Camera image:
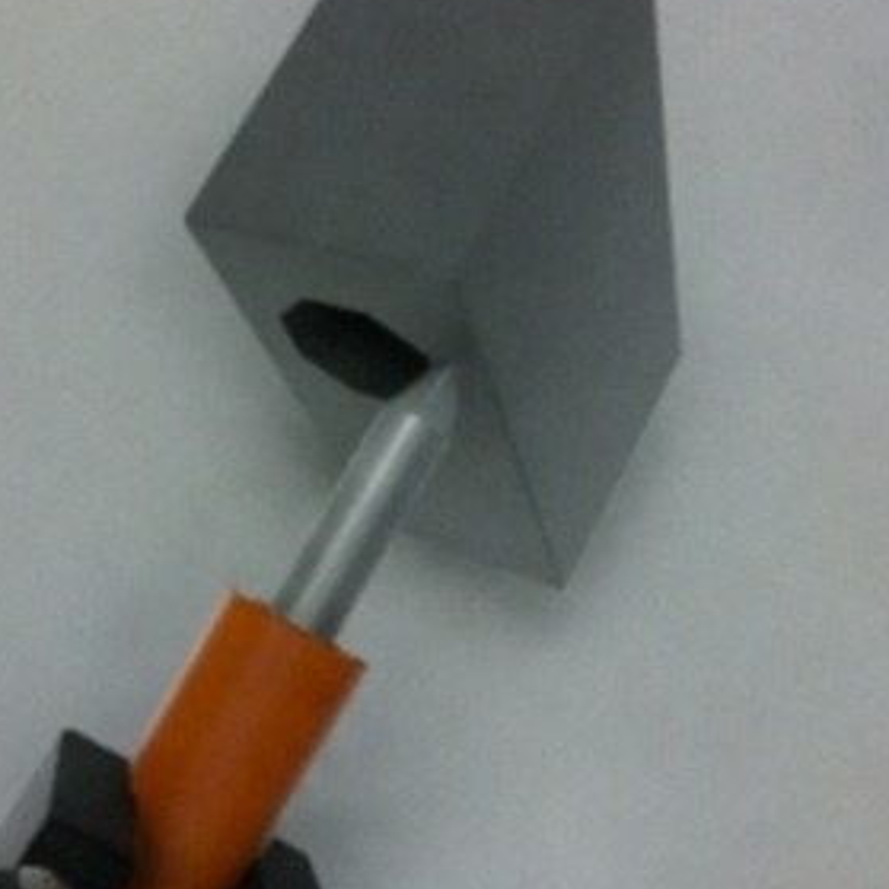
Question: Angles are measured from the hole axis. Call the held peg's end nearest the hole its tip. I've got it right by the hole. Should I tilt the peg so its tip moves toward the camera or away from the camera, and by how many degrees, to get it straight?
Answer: Tip away from the camera, 12°
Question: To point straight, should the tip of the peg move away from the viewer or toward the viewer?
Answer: away
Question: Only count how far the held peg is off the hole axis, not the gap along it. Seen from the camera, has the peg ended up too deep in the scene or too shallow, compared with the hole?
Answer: Too shallow
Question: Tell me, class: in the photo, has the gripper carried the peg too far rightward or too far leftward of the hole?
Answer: It has carried it too far rightward.
